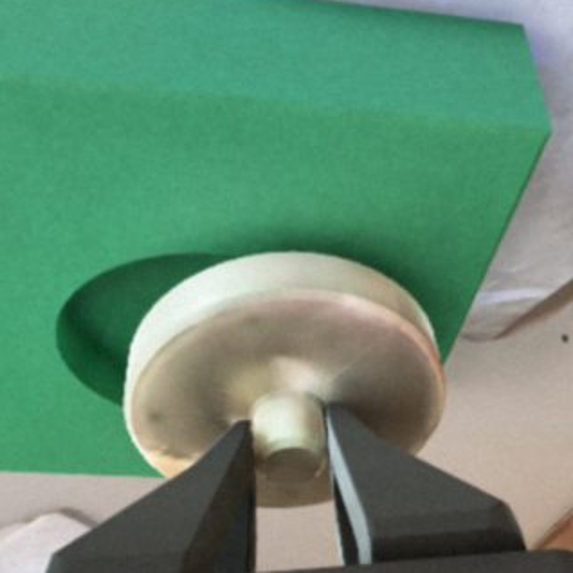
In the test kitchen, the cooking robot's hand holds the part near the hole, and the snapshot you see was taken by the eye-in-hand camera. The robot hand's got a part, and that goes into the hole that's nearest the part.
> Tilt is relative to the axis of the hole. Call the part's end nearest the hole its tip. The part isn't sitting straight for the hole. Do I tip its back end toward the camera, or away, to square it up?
Away
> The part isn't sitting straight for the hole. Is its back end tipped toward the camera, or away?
Toward
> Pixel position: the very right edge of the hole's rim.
(355, 354)
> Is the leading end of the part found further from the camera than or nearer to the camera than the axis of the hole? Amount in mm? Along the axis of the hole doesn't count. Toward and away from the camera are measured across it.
8 mm nearer
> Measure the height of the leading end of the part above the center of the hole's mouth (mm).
10
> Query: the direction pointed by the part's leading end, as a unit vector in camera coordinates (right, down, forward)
[-0.10, -0.66, 0.74]
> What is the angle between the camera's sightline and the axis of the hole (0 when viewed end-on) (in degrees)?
55
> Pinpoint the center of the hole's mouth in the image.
(209, 350)
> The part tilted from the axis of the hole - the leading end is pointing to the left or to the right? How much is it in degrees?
2 deg left
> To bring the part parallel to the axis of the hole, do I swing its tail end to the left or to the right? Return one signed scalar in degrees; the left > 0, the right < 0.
+2
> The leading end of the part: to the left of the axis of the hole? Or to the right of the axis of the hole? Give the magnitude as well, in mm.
18 mm right
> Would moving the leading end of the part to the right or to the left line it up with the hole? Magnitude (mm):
18 mm left
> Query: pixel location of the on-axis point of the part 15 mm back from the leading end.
(288, 419)
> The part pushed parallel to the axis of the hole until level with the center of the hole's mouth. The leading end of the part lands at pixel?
(285, 333)
